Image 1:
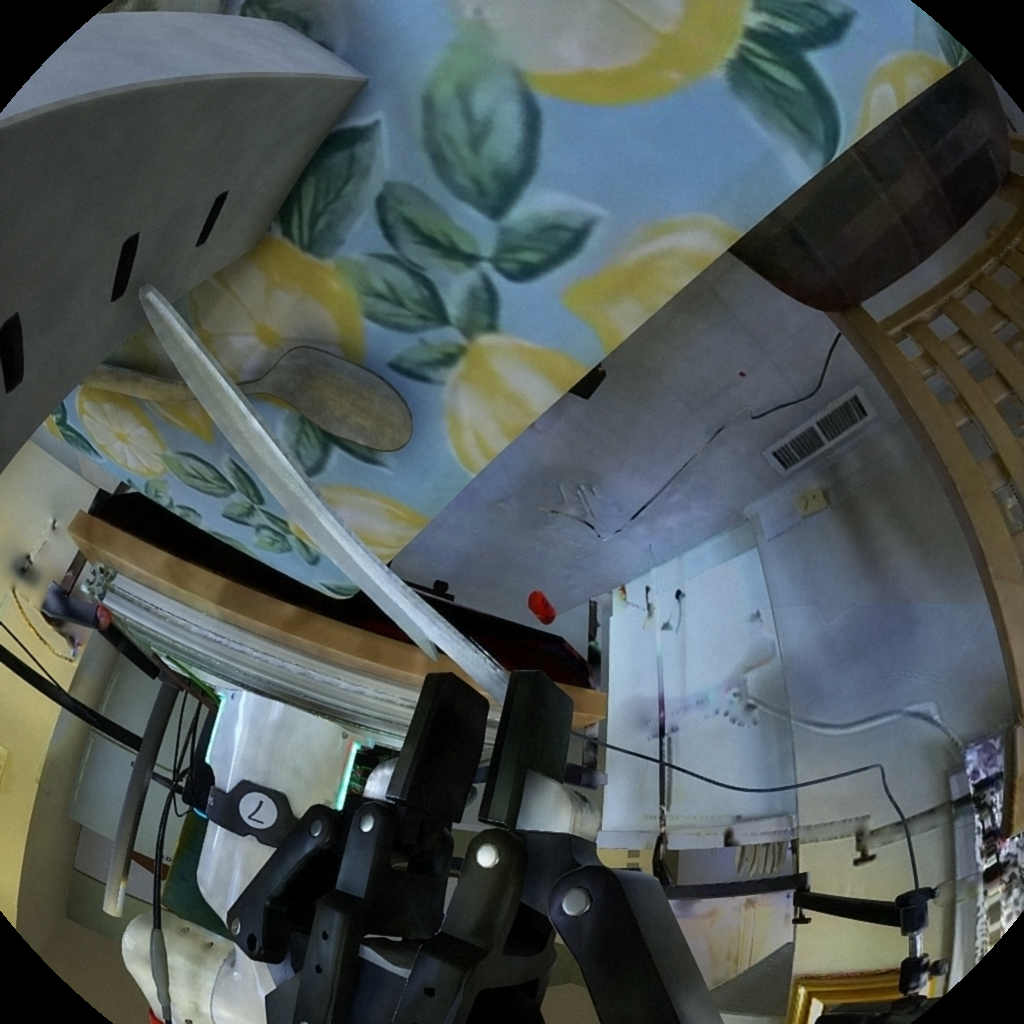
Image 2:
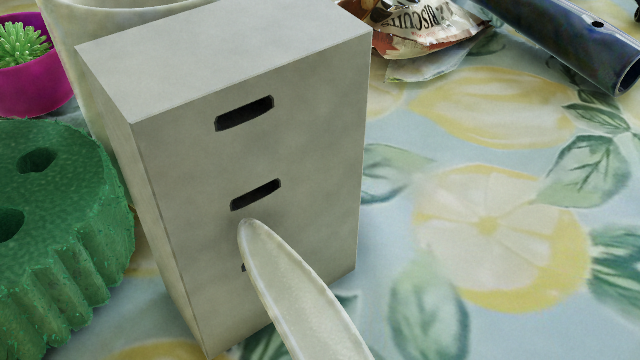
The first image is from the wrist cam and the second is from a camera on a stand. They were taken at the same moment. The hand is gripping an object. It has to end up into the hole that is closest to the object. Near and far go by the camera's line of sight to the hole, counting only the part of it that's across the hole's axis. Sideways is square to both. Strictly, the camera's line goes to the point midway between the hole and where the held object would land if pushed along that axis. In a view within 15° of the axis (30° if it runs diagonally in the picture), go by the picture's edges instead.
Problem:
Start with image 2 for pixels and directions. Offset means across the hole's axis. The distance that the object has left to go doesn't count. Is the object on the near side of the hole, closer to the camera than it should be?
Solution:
No
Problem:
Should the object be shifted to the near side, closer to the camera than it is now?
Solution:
Yes
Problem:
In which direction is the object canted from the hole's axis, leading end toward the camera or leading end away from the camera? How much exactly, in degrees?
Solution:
Away, 13.8°
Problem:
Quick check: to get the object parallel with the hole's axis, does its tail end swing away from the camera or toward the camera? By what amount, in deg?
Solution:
Away, 13.8°
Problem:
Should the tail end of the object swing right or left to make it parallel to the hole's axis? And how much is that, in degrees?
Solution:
Right, 3.5°
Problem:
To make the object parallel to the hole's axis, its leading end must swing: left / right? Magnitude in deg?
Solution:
Left, 3.5°
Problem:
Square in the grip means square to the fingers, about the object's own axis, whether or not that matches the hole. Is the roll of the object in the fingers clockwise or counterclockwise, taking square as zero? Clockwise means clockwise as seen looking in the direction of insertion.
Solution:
Counterclockwise
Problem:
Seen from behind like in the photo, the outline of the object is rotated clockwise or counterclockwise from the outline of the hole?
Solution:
counterclockwise
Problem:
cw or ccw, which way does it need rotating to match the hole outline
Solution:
cw
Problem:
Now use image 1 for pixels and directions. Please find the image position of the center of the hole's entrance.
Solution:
[124, 268]
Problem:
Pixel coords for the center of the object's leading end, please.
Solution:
[141, 287]
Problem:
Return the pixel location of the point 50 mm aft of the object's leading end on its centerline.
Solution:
[281, 469]
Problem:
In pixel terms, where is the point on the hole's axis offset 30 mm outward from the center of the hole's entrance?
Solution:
[232, 350]
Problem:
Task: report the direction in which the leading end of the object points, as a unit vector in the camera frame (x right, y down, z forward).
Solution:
[-0.55, -0.72, -0.43]
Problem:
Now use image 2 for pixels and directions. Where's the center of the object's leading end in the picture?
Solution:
[243, 219]
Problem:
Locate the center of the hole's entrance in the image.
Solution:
[255, 194]
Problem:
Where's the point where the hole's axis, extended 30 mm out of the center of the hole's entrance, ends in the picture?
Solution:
[318, 268]
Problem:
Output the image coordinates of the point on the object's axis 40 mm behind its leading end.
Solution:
[305, 317]
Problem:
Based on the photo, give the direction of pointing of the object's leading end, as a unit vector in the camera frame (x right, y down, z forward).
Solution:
[-0.44, -0.48, 0.76]
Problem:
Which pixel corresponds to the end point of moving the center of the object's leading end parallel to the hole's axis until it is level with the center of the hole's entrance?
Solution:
[239, 213]
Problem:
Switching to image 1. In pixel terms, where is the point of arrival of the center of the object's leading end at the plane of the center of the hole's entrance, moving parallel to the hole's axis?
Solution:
[133, 281]
